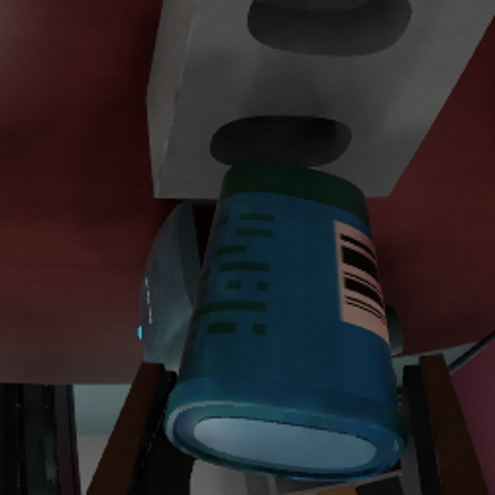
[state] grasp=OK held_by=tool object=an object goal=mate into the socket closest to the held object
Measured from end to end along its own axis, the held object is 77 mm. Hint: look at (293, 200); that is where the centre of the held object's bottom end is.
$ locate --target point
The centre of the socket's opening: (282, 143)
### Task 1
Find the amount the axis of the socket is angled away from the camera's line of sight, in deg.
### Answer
51
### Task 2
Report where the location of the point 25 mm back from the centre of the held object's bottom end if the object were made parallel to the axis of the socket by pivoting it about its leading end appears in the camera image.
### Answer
(316, 282)
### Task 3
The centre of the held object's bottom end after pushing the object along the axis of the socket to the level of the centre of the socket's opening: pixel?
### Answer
(281, 157)
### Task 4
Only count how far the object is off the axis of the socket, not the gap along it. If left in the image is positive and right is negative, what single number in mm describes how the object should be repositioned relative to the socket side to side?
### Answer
-1.3 mm
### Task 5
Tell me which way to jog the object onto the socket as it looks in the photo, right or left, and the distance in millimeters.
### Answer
Right, 1.3 millimeters
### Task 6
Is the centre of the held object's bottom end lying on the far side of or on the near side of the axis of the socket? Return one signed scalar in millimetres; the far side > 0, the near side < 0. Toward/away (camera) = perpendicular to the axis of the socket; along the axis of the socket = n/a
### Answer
+5.8
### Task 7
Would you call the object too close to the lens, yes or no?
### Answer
No
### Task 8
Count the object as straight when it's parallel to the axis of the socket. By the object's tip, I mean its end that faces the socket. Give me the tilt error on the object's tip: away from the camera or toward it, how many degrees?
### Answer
Away from the camera, 25°
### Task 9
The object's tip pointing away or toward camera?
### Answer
away
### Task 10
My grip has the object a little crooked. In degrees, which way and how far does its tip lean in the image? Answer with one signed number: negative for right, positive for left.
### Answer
-9°
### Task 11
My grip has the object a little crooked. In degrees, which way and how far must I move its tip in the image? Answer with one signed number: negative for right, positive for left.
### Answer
9°
